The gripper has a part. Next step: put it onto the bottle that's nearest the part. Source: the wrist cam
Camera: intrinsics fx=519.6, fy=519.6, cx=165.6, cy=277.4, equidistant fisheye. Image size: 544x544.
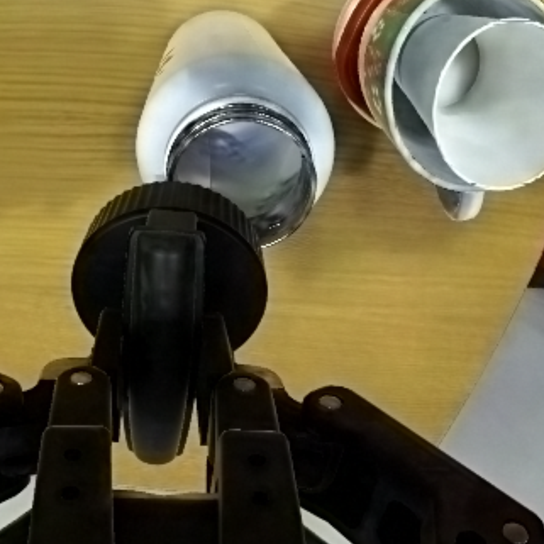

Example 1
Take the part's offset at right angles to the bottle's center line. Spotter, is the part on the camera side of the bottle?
No
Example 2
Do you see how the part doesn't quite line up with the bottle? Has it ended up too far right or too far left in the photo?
It's ended up too far left.
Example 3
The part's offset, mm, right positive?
-27.0 mm
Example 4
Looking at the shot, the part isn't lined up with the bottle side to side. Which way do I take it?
Right
